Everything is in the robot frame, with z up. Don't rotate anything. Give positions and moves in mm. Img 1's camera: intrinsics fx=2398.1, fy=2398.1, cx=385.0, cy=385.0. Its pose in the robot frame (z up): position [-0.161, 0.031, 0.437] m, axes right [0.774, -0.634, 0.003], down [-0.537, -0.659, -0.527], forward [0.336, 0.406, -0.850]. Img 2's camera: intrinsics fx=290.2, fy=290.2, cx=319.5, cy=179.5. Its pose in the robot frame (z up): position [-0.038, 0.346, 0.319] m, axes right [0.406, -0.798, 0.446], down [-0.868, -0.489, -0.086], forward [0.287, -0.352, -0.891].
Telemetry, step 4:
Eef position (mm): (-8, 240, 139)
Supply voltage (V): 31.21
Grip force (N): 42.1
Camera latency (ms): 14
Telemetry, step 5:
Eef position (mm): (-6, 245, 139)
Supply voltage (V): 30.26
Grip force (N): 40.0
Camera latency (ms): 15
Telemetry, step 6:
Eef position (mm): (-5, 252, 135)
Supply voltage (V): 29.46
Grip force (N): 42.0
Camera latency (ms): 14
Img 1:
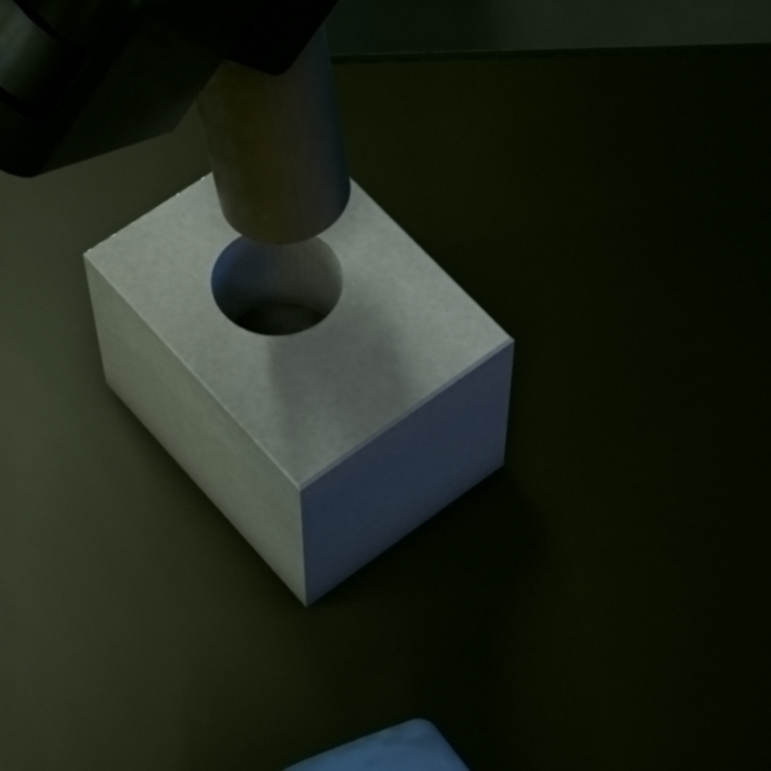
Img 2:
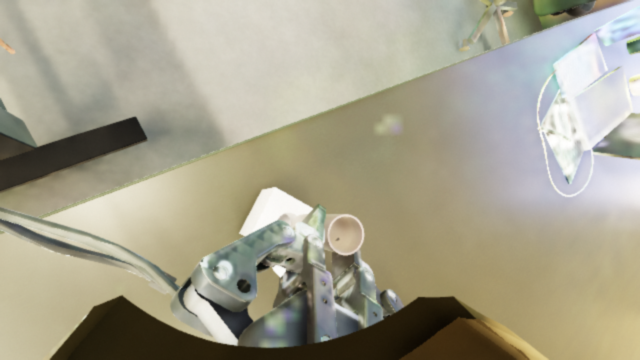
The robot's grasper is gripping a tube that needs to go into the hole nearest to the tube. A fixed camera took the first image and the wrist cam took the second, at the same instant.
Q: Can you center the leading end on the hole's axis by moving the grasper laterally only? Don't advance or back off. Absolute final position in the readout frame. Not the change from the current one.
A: (-6, 255, 135)
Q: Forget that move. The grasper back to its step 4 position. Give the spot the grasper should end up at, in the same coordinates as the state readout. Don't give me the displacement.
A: (-8, 240, 139)
